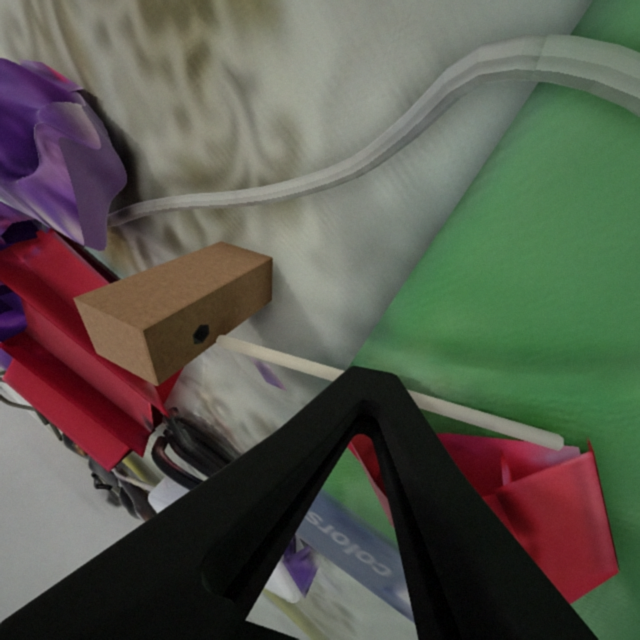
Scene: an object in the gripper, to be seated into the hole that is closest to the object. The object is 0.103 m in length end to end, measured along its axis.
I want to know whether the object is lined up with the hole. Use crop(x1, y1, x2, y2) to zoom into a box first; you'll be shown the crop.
crop(160, 300, 290, 430)
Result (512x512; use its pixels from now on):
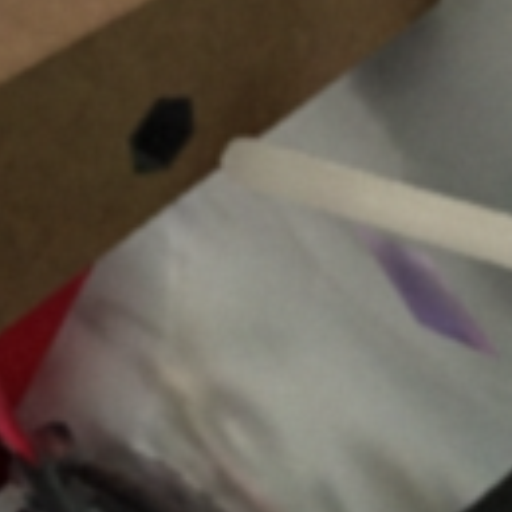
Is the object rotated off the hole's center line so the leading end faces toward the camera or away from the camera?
Toward
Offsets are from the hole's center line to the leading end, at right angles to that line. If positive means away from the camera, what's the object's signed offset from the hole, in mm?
+9.2 mm
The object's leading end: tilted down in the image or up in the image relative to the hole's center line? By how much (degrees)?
Down, 6.1°
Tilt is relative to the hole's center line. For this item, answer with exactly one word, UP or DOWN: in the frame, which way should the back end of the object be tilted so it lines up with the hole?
DOWN
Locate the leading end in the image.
(232, 157)
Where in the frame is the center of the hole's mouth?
(163, 134)
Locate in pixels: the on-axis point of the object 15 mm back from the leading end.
(383, 203)
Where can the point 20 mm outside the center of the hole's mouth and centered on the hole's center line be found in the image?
(368, 226)
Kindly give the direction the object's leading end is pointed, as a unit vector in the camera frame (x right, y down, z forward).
[-0.94, -0.24, 0.25]
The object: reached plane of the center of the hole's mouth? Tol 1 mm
Yes
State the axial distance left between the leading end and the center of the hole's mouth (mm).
0.6 mm
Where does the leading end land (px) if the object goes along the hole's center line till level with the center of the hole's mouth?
(226, 155)
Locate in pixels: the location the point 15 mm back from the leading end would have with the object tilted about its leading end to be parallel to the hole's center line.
(373, 219)
